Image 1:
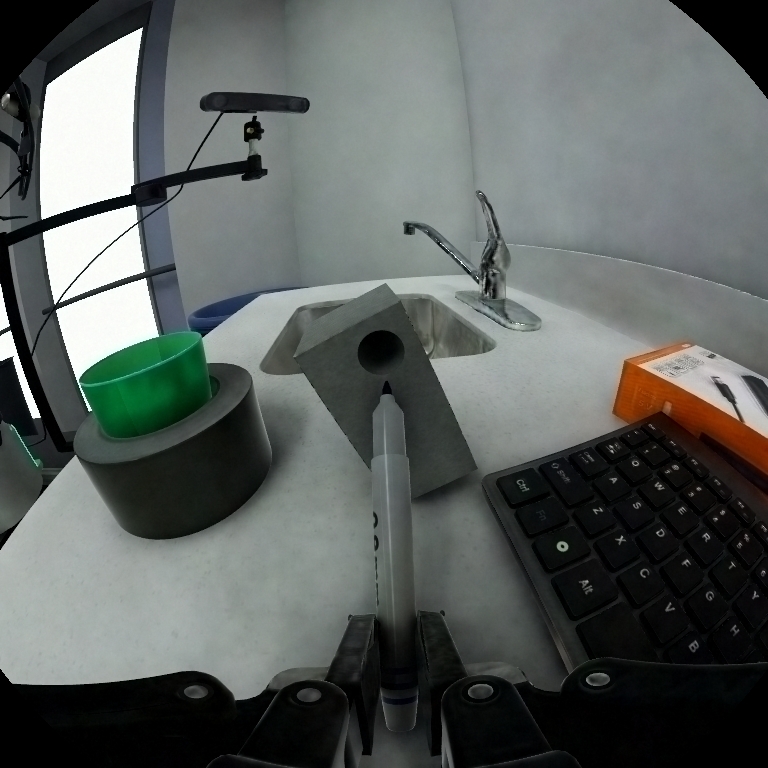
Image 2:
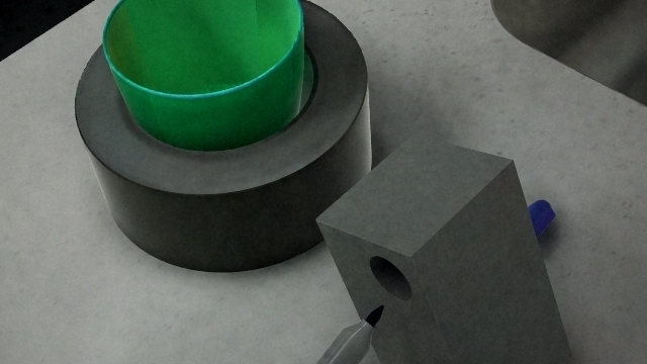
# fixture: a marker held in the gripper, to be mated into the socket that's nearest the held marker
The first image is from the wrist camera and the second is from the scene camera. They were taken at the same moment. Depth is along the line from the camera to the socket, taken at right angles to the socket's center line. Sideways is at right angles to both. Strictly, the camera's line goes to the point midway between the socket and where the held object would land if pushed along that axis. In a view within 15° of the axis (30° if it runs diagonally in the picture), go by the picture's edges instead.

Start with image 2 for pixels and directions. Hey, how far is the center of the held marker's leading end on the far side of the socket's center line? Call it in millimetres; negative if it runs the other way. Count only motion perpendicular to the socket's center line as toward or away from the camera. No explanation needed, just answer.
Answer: +7.9
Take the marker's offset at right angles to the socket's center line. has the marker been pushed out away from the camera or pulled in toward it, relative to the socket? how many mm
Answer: pushed out away from the camera, 7.9 mm
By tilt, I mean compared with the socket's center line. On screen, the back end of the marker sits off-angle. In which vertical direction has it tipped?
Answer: Down
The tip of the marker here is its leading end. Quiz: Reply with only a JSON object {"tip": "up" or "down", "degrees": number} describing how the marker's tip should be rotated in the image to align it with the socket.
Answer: {"tip": "down", "degrees": 8}
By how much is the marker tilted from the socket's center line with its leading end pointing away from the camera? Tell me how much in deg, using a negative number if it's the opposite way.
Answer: -32
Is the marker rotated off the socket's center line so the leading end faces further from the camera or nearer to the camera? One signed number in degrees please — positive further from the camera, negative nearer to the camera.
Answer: -32
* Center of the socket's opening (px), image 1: (381, 353)
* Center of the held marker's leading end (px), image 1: (386, 380)
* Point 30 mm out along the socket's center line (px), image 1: (391, 389)
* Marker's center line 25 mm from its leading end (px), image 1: (389, 445)
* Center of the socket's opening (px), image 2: (390, 278)
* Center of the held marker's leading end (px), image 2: (383, 305)
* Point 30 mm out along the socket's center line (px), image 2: (322, 343)
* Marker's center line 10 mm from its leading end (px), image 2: (363, 330)
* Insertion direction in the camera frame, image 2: [0.69, -0.59, 0.43]
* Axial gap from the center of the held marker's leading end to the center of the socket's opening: 4.4 mm
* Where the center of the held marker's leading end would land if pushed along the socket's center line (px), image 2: (393, 296)
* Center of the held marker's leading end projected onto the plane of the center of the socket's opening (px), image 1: (385, 375)
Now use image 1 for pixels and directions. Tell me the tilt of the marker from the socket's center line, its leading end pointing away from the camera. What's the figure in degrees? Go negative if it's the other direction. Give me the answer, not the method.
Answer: -31
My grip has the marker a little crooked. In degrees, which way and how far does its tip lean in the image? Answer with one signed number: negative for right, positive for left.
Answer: -11°
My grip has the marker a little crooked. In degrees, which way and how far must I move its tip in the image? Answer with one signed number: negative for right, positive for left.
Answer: 11°
